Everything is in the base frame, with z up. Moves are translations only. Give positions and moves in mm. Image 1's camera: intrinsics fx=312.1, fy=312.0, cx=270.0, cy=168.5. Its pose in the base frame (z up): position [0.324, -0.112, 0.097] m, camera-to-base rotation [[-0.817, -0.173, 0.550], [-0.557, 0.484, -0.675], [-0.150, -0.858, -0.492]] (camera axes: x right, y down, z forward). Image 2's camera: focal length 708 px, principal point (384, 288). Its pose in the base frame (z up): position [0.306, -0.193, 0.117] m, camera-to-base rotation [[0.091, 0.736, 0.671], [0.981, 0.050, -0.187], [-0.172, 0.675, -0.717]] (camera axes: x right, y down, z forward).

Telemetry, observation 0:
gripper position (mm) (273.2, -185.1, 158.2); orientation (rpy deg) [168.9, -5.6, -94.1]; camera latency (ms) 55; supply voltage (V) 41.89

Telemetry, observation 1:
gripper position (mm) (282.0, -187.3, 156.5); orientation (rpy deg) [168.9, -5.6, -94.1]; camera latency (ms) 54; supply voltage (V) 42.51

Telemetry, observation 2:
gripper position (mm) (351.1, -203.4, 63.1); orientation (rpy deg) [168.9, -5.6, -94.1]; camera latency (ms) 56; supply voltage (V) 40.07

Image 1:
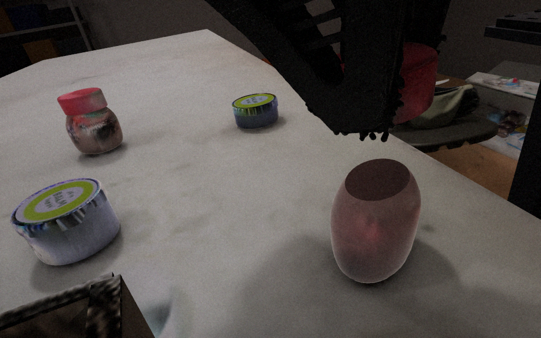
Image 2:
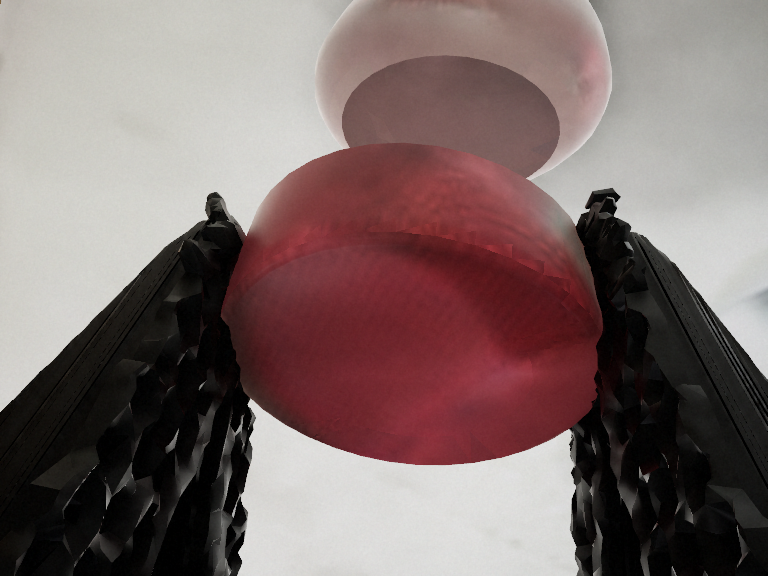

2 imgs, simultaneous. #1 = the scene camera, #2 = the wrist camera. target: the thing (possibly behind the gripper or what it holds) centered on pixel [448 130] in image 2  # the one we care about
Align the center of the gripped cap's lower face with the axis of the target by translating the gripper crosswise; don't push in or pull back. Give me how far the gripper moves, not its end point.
(-0.5, 0.5, 0.0)
